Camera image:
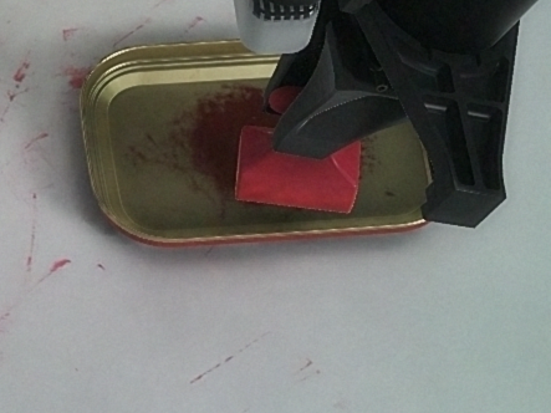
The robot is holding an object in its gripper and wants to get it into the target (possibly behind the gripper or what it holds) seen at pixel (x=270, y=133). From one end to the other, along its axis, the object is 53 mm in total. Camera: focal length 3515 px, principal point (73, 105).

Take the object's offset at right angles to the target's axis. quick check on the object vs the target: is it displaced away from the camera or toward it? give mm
toward the camera, 26 mm
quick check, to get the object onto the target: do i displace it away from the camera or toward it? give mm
away from the camera, 26 mm
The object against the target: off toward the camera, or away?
toward the camera
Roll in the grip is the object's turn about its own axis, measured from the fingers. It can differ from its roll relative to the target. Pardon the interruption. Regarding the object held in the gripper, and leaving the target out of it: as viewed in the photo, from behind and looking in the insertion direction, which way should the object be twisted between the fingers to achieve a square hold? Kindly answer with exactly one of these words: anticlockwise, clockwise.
anticlockwise
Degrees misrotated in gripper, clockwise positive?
+13°
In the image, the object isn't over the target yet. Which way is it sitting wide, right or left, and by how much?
Right, 12 mm
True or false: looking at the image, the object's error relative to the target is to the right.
True
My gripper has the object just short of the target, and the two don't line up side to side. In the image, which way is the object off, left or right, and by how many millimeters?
Right, 12 mm
